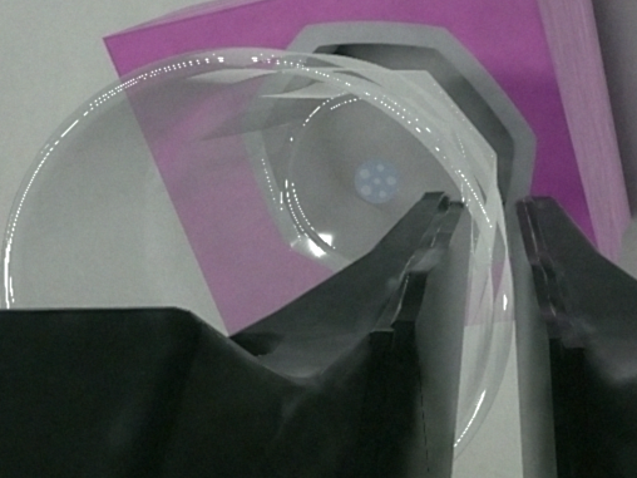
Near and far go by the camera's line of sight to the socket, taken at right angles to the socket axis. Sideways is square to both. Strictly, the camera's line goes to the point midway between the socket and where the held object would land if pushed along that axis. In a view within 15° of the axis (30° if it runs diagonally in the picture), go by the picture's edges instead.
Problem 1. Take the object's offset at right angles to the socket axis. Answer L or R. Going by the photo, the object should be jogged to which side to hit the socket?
L
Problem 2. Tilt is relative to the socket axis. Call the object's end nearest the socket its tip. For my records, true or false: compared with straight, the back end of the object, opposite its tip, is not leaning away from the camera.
True
